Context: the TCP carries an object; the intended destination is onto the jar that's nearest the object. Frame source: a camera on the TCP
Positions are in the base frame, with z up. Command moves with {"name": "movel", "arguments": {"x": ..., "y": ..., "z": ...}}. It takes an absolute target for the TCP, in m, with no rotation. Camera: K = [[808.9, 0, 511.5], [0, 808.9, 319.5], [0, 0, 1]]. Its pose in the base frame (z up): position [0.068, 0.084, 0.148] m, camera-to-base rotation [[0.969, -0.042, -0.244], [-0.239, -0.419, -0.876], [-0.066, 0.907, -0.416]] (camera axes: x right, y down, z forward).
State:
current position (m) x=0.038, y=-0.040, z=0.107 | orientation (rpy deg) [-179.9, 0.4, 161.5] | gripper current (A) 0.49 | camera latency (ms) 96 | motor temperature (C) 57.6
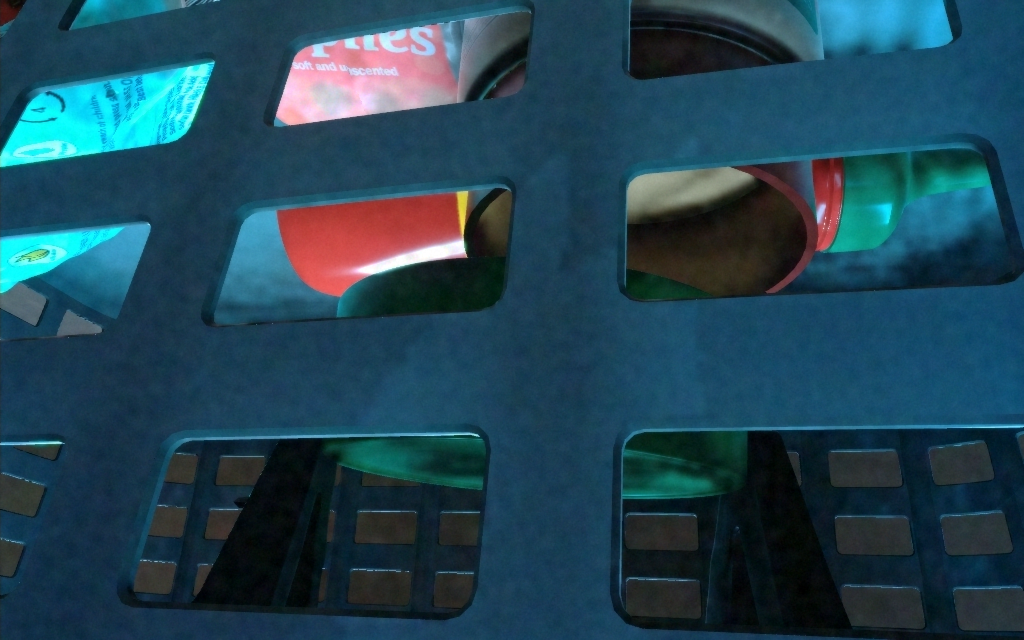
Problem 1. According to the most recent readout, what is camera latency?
96 ms
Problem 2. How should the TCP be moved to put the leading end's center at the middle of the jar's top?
{"name": "movel", "arguments": {"x": 0.054, "y": -0.040, "z": 0.093}}
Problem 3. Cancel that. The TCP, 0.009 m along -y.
{"name": "movel", "arguments": {"x": 0.038, "y": -0.049, "z": 0.107}}
